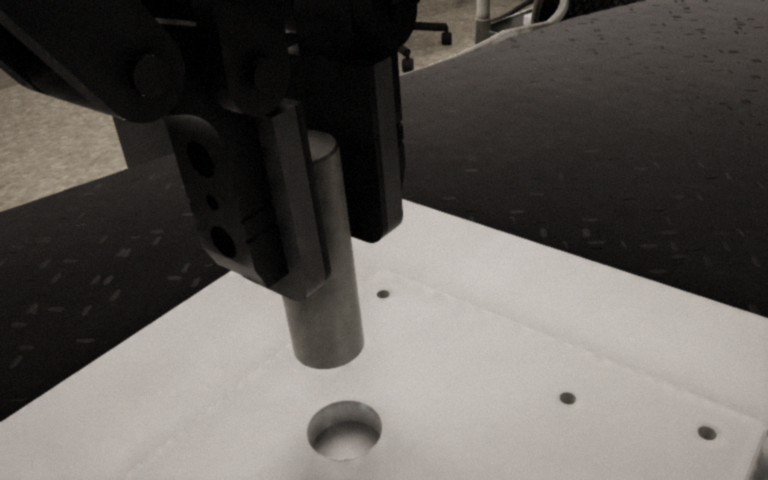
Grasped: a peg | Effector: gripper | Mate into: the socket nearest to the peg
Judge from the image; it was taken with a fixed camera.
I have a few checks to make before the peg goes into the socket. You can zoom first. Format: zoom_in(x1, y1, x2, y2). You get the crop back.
zoom_in(180, 220, 440, 480)
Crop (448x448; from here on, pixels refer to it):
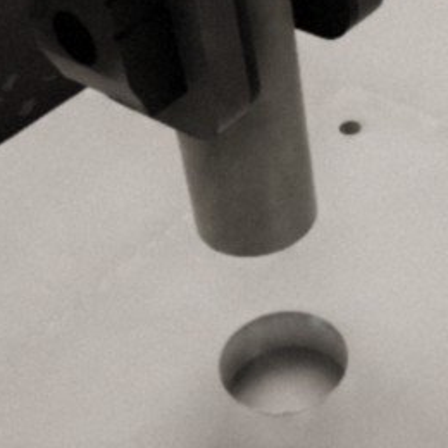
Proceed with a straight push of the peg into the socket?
Not yet. Move the peg 0.8 mm to the right and 8.2 mm toward the viewer. Then push it straight in.
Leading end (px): [257, 216]
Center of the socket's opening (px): [283, 359]
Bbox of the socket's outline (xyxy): [219, 311, 347, 411]
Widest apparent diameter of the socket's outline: 129 px
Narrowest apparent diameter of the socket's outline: 99 px
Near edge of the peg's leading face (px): [262, 258]
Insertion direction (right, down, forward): [0.06, 0.83, 0.55]
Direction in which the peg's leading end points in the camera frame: [0.08, 0.83, 0.55]
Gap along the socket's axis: 18.4 mm
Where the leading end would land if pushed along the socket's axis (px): [271, 315]
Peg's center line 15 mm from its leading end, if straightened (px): [244, 125]
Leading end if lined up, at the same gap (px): [269, 258]
